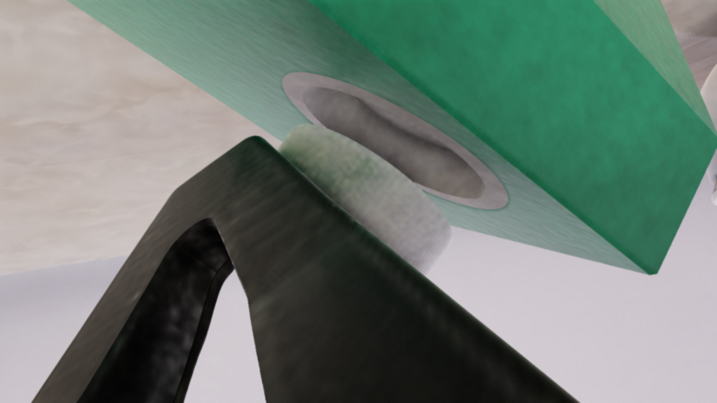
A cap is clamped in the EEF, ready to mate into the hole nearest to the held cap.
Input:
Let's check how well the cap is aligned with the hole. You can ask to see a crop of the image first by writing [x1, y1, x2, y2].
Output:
[260, 0, 600, 340]
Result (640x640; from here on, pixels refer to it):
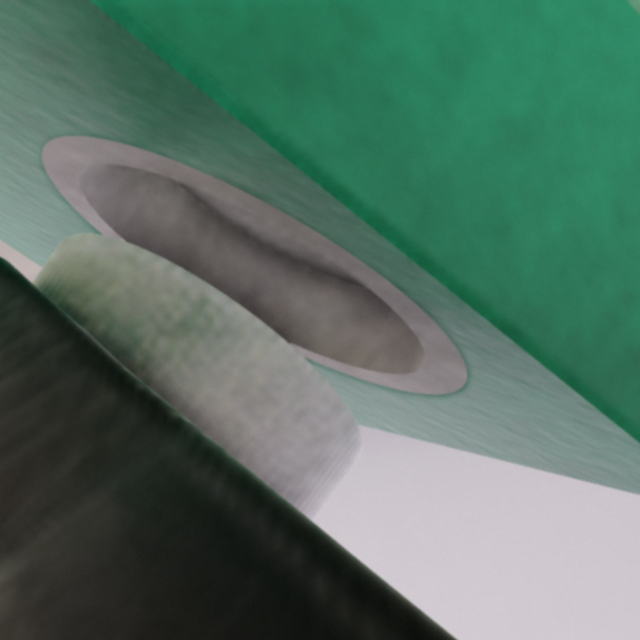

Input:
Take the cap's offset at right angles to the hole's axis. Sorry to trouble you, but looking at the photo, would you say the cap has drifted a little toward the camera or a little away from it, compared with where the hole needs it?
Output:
toward

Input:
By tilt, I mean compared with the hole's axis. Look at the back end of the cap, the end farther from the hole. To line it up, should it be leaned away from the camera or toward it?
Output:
Away

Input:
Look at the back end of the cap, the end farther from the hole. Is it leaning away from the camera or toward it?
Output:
Toward it

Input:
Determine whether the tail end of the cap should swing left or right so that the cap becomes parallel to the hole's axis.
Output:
right

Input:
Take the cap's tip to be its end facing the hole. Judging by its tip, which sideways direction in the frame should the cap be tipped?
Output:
Left
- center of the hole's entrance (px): [247, 276]
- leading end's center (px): [208, 351]
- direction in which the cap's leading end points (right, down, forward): [0.57, -0.79, 0.23]
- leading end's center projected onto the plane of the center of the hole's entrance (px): [251, 276]
